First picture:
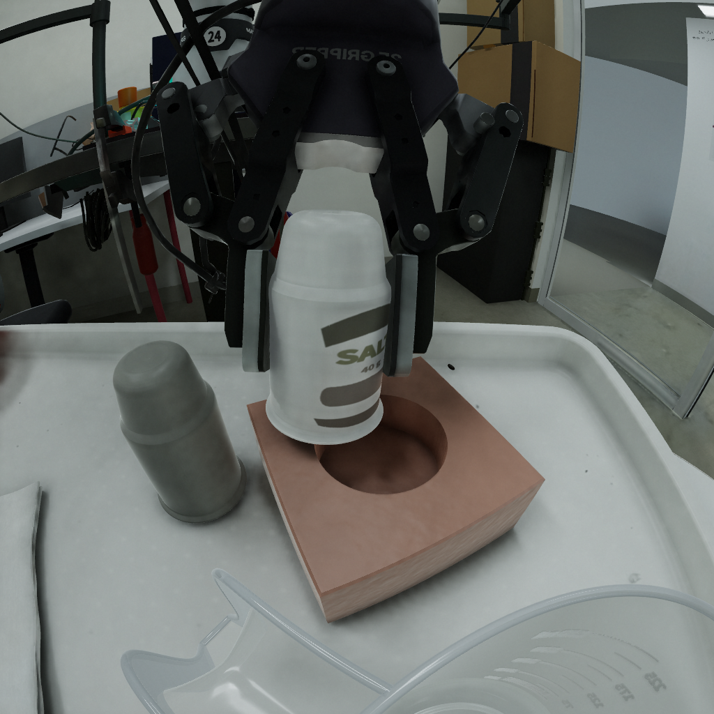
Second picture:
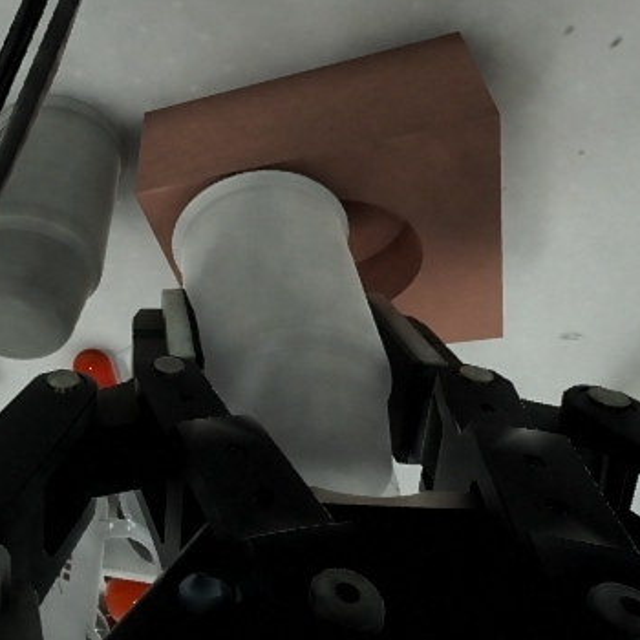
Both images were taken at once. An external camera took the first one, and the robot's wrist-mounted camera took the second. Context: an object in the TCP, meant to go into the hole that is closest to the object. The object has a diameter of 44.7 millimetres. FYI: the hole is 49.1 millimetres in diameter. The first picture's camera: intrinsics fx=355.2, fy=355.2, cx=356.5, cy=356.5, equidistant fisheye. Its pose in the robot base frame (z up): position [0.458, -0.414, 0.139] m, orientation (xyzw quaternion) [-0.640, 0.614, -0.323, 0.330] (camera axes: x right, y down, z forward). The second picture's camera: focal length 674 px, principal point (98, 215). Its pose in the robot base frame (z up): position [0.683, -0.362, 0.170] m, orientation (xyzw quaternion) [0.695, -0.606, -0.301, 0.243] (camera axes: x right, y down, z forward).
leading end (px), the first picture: (324, 409)
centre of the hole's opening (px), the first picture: (381, 438)
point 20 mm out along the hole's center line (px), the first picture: (384, 397)
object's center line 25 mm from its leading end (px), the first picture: (326, 350)
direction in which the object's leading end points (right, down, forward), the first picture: [-0.08, 0.88, 0.46]
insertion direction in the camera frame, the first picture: [-0.01, 0.82, 0.57]
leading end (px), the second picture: (257, 237)
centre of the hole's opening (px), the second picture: (326, 264)
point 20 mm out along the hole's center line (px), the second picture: (335, 323)
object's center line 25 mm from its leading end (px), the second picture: (272, 306)
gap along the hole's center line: 3.8 mm
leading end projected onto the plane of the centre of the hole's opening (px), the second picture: (257, 226)
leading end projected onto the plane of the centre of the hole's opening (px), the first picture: (324, 416)
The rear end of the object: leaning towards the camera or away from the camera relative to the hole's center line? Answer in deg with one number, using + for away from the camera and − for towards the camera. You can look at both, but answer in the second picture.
-6
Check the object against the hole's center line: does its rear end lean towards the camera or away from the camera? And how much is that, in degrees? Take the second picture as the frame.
6° towards
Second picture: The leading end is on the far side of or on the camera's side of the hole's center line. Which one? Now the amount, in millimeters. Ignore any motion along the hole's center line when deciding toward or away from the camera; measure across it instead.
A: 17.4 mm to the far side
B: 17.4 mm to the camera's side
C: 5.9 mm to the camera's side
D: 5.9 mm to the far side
B
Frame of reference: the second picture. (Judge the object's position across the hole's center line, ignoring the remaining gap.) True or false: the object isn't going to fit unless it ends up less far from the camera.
False
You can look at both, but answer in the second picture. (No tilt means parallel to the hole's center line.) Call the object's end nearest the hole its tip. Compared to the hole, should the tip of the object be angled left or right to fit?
Right.
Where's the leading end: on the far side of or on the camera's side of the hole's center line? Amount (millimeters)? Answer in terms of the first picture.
11.5 mm to the far side
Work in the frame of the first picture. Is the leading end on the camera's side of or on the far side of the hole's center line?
far side
